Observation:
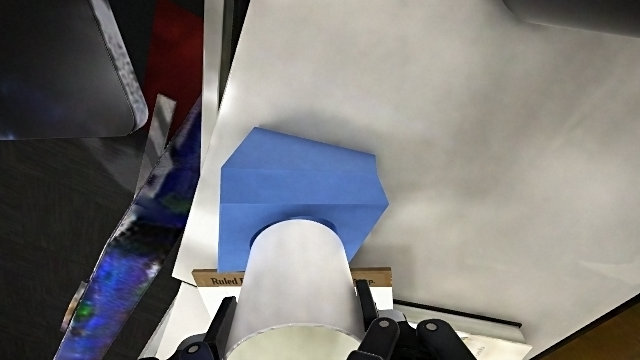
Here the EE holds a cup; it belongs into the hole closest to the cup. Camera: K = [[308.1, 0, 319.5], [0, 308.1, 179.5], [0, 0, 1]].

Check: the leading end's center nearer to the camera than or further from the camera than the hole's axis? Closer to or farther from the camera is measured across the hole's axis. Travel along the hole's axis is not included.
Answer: Nearer

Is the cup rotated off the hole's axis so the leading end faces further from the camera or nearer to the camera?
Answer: Further

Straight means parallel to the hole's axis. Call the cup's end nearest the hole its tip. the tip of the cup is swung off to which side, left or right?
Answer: right

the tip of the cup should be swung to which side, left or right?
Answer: left

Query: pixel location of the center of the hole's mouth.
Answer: [294, 241]

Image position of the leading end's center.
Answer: [297, 256]

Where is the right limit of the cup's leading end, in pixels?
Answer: [344, 251]

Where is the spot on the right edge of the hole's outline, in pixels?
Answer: [338, 233]

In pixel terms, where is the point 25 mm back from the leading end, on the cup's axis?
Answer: [298, 284]

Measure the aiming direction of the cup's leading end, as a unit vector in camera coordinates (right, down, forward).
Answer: [-0.07, -0.48, 0.88]

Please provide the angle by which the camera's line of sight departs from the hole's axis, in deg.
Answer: 61

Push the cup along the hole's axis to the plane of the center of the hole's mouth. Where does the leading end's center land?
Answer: [293, 230]

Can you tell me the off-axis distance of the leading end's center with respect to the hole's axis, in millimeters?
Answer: 16
